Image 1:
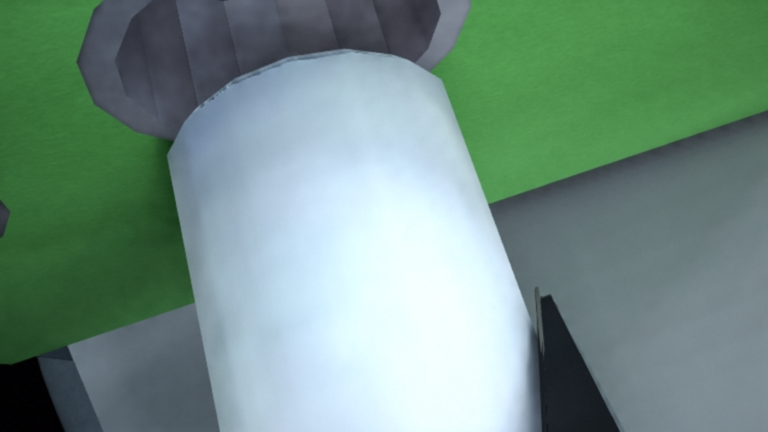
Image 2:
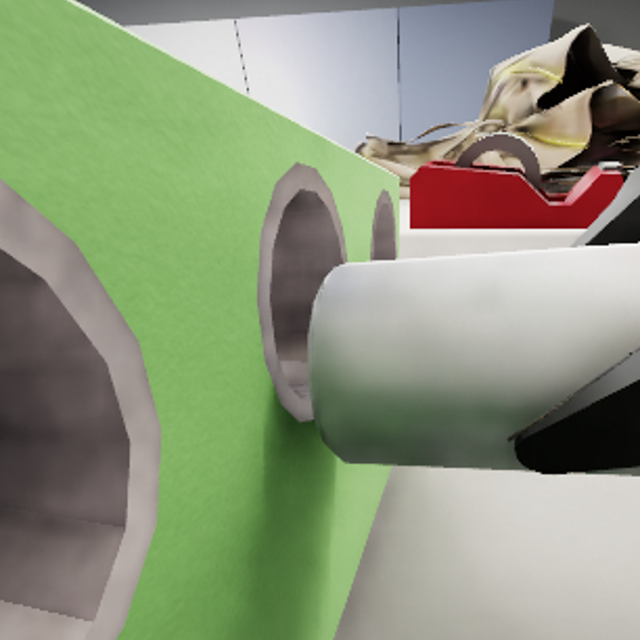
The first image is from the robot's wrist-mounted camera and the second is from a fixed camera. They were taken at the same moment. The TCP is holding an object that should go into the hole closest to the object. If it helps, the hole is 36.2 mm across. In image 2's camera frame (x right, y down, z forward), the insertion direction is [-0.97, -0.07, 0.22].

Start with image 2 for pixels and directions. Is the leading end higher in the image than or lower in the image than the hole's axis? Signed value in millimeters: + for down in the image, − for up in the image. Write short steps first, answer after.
Leading end at (338, 365), hole at (316, 301)
Gap along the axis ≈ 4.2 mm
Pushed straight in, it lands at (317, 363)
Its miss has a component of 62.0 px down in the image
Scale that way ≈ 5.46 px/mm
Offset = 62.0 / 5.46 = 11.4 mm
Answer: 11.4

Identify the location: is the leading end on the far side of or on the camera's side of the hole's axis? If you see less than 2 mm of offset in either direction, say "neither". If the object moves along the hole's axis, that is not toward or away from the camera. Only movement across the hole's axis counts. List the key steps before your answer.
Image 2: leading end at (338, 365), hole at (316, 301)
Image 1: leading end at (309, 128), hole at (285, 54)
Let g be the gap along the axis, d the offset away from image 2's camera, and s the offset downward in image 2
s ≈ 11.4 mm
In image 2 it looks 4.0 mm out along the axis: 0.94 g + 0.35 d - 0.03 s = 4.0
In image 1 it looks 0.5 mm across the axis (right is positive): 1.0 d - 0.05 s = 0.5
Solving: g = 4.2 mm, d = 1.1 mm
Answer: neither
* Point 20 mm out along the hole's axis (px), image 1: (328, 214)
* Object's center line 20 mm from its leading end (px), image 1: (350, 273)
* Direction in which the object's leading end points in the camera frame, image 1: [-0.27, -0.89, 0.37]
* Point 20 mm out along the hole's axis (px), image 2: (426, 304)
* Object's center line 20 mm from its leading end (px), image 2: (447, 363)
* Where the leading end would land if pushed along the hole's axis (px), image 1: (301, 99)
